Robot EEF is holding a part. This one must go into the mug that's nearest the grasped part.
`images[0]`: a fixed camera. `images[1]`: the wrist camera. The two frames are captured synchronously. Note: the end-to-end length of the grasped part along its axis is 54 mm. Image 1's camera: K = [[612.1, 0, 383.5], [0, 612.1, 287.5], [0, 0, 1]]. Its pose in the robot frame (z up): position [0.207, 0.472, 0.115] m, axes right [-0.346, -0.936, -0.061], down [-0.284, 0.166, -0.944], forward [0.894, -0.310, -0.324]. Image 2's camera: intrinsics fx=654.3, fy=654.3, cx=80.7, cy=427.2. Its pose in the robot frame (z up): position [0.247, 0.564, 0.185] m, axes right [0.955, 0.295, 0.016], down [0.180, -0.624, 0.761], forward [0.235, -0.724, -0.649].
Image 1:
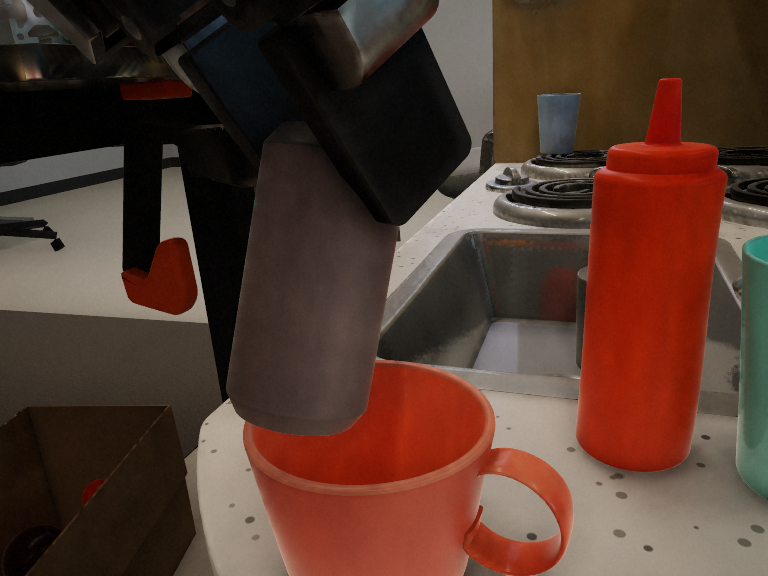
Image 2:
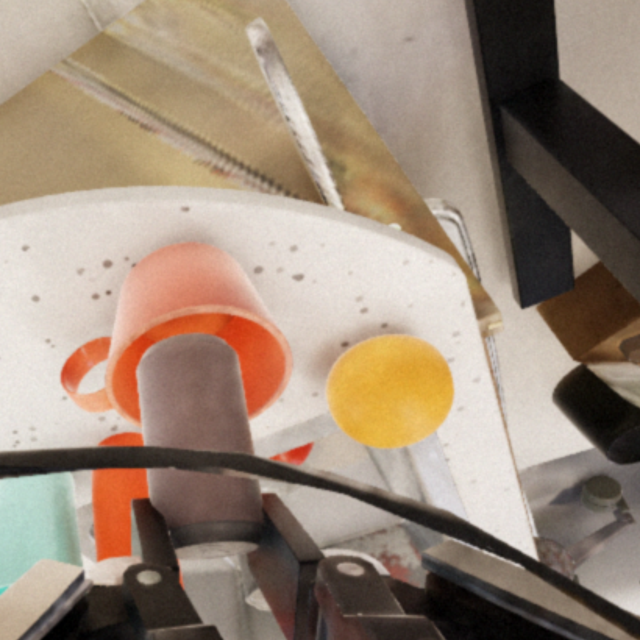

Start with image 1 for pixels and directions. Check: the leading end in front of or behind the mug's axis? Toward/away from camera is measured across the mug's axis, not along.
In front
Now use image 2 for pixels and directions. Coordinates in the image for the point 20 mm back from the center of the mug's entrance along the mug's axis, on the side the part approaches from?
(206, 427)
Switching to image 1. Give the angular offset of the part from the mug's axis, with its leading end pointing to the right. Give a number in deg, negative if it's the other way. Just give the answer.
-14.9
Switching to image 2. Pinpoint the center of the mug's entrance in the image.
(197, 379)
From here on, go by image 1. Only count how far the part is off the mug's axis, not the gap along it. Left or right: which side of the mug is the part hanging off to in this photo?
left
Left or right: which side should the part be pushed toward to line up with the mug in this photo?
right
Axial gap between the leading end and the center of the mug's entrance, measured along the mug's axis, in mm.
12.8 mm
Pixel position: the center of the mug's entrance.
(369, 414)
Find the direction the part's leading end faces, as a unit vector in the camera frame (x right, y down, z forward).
[-0.17, 0.98, 0.09]
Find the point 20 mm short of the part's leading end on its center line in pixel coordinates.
(311, 314)
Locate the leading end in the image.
(294, 414)
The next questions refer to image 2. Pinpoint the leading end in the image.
(185, 353)
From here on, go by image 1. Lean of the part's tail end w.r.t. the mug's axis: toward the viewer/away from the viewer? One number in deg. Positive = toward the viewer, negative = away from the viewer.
-12.0
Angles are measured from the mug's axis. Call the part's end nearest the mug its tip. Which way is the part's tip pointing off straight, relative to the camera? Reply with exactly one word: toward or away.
toward
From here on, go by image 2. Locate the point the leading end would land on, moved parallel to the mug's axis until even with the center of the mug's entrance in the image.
(179, 322)
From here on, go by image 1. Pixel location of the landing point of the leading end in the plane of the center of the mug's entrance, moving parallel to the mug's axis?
(301, 470)
